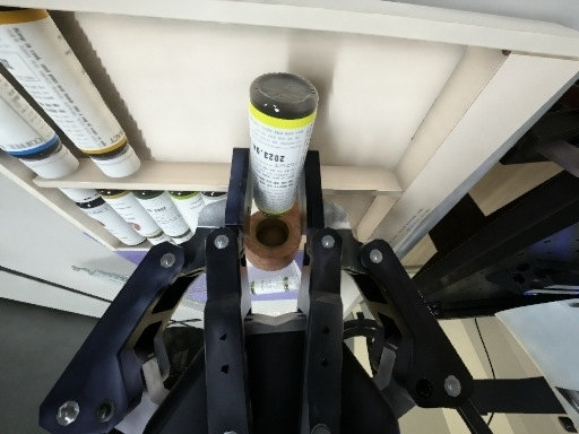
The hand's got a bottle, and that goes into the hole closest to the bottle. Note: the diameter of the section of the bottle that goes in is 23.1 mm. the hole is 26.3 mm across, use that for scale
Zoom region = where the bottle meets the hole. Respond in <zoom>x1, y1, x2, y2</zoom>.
<zoom>180, 40, 420, 280</zoom>
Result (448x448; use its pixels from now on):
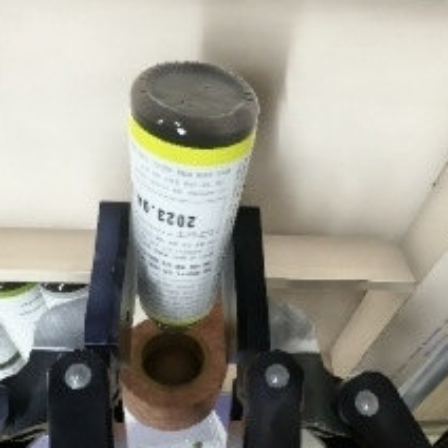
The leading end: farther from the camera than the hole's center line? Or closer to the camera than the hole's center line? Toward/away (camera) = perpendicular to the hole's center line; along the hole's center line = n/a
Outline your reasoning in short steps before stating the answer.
Leading end at (174, 313), hole at (172, 357)
Gap along the axis ≈ 34.0 mm
Pushed straight in, it lands at (171, 365)
Its miss has a component of 7.9 px closer to the camera
Scale that way ≈ 2.11 px/mm
Offset = 7.9 / 2.11 = 3.7 mm
So: closer
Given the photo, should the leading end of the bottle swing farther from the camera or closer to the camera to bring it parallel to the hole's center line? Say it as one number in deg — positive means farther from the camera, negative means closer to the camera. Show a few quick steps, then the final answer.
If it were straight, the bottle would be seen about 38° from end-on
It's seen about 34° from end-on
Its back end leans 38 - 34 = 4° closer to the camera, so its leading end points farther from the camera
So: -4
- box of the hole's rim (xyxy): [140, 331, 204, 386]
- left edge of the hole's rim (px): (140, 355)
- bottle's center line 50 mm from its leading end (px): (187, 184)
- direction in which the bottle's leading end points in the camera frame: [-0.12, 0.52, 0.84]
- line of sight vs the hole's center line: 32°
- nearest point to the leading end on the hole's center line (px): (176, 304)
